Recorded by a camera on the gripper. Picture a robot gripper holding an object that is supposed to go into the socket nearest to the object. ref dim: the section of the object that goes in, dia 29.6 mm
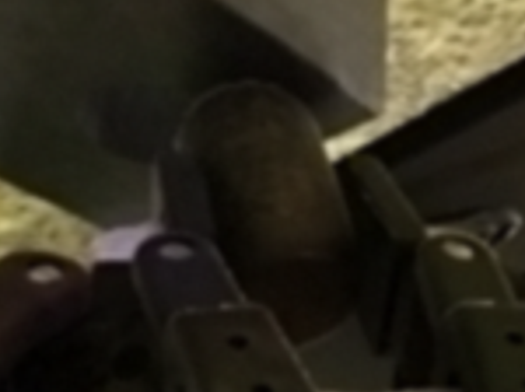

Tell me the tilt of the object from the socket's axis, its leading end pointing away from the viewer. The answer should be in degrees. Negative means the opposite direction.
20

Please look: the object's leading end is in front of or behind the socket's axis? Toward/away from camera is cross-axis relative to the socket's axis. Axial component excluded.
in front

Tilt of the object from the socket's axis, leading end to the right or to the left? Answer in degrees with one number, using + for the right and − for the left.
-12
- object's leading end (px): (243, 132)
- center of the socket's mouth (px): (149, 125)
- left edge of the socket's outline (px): (75, 114)
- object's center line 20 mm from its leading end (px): (259, 197)
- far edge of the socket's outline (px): (145, 163)
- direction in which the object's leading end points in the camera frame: [-0.06, -0.72, 0.69]
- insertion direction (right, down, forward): [0.16, -0.90, 0.41]
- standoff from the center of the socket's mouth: 4.2 mm
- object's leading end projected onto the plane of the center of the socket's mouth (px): (245, 115)
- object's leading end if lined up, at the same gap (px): (145, 142)
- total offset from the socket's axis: 22.4 mm
